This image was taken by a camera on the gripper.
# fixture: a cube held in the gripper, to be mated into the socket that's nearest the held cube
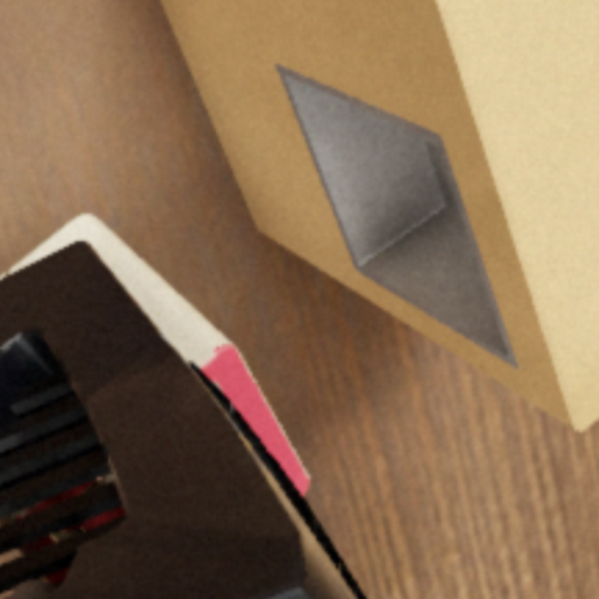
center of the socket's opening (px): x=392, y=211
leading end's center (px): x=201, y=345
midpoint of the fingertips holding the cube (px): x=132, y=387
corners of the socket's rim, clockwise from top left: x=283, y=74, x=436, y=141, x=509, y=357, x=358, y=266
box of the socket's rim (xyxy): [283, 74, 509, 357]
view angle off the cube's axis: 82°
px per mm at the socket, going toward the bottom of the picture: 8.1
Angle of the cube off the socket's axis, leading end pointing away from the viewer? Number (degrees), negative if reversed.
-5
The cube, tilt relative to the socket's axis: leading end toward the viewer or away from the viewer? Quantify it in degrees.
toward, 5°
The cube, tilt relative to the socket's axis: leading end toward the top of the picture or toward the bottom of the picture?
up
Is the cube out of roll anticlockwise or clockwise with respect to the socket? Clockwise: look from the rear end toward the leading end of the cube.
clockwise
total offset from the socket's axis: 0.2 mm
